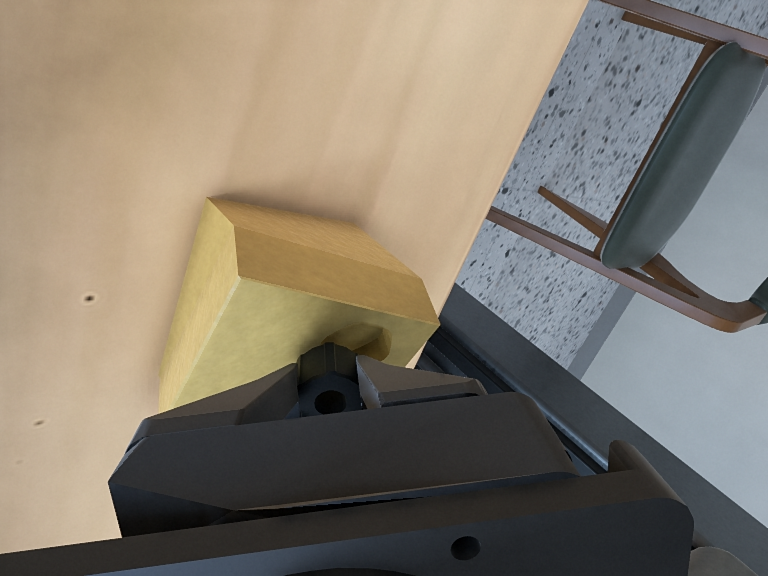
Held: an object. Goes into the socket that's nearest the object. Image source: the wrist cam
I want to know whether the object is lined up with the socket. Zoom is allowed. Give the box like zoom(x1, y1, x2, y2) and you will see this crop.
zoom(230, 260, 440, 470)
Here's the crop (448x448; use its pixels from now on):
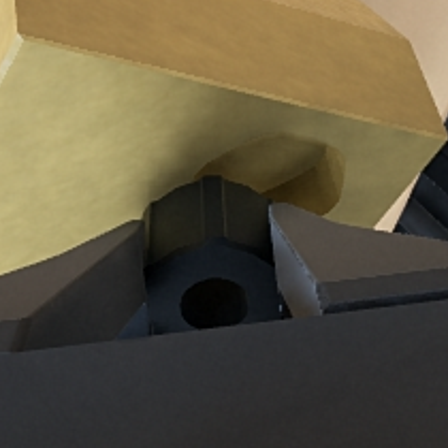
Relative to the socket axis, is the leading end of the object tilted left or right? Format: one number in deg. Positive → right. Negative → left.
+5
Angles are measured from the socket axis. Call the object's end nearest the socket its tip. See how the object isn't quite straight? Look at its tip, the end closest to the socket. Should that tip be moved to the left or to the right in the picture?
Left
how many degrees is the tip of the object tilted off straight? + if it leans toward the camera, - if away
-16°
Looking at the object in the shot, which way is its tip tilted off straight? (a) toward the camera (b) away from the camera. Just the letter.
b
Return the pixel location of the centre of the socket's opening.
(268, 189)
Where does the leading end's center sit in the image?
(211, 232)
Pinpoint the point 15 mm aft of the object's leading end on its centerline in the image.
(214, 301)
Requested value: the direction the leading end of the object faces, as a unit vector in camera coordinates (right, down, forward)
[-0.11, -0.49, 0.86]
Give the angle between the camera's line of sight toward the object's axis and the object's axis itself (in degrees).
37°
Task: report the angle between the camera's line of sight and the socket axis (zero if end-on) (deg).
52°
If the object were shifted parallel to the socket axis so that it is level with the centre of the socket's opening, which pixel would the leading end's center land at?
(206, 208)
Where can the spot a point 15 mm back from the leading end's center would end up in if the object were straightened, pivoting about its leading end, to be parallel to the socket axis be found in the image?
(230, 319)
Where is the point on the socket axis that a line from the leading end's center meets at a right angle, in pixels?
(275, 214)
